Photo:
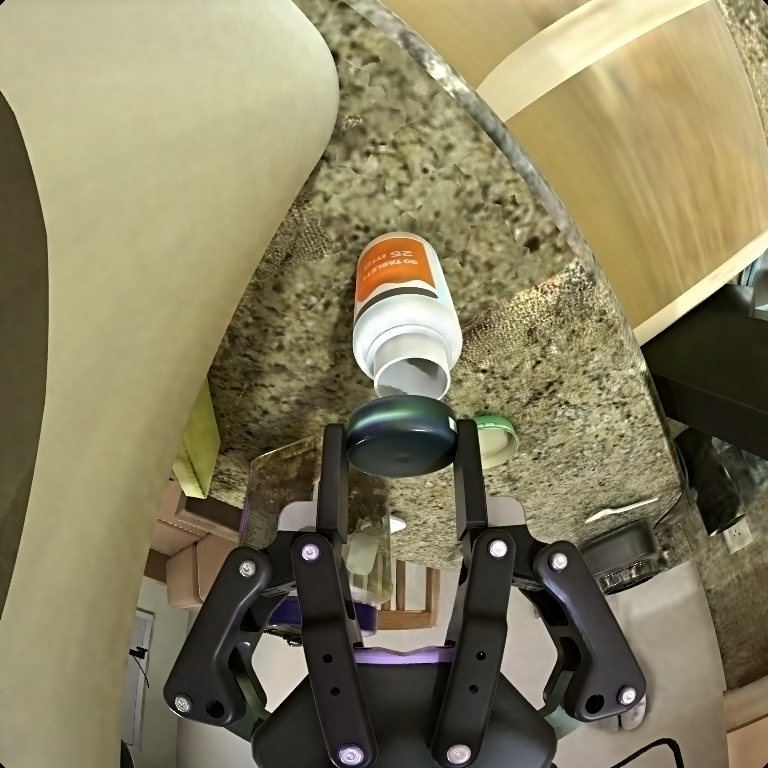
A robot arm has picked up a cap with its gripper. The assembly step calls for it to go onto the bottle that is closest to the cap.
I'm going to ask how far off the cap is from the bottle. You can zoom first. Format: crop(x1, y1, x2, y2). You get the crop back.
crop(320, 310, 500, 490)
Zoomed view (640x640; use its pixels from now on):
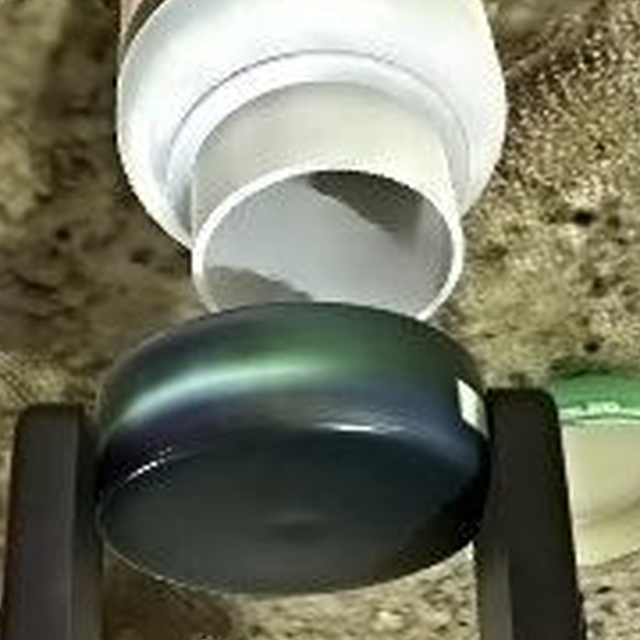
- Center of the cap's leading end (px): (291, 408)
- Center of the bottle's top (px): (328, 264)
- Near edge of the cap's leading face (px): (276, 298)
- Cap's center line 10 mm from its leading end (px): (296, 495)
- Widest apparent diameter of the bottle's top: 274 px
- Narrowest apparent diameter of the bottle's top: 192 px
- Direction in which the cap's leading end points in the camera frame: [-0.02, -0.81, 0.59]
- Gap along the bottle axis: 22 mm
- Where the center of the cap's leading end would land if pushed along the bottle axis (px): (279, 253)
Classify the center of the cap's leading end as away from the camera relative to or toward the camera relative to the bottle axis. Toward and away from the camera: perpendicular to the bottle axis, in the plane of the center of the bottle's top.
Toward
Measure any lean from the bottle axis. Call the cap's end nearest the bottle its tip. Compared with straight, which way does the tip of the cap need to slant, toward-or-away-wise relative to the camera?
Away from the camera
